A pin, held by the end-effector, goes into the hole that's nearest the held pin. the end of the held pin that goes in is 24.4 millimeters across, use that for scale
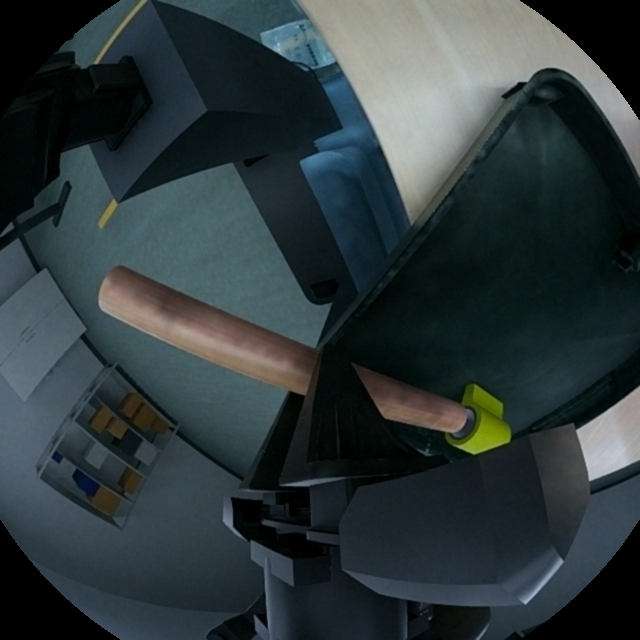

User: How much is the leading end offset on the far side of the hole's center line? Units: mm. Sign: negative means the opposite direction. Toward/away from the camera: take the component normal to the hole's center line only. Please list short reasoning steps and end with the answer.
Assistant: Leading end at (455, 417), hole at (462, 422)
Gap along the axis ≈ 18.7 mm
Pushed straight in, it lands at (468, 424)
Its miss has a component of 6.8 px closer to the camera
Scale that way ≈ 0.82 px/mm
Offset = 6.8 / 0.82 = 8.3 mm
So: -8.3
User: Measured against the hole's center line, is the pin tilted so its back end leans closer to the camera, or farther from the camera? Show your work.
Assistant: Leading end at (455, 417)
50 mm back along its center line: (413, 406)
If it were straight, that would be at (411, 393)
The difference has a component of 6.5 px closer to the camera
At about 0.81 px/mm, that's 6.5 / 0.81 = 8.0 mm
Its back end leans asin(8.0 / 50) = 9° that way, so its leading end points farther from the camera
So: closer
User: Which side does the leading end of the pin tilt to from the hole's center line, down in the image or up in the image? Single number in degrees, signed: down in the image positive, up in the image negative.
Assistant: -7
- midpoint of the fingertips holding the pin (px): (318, 357)
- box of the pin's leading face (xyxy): [444, 403, 467, 432]
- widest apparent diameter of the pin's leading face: 30 px
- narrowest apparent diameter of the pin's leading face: 23 px
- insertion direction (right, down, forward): [0.85, 0.51, 0.14]
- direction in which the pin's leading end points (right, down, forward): [0.87, 0.38, 0.31]
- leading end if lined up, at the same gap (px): (448, 415)
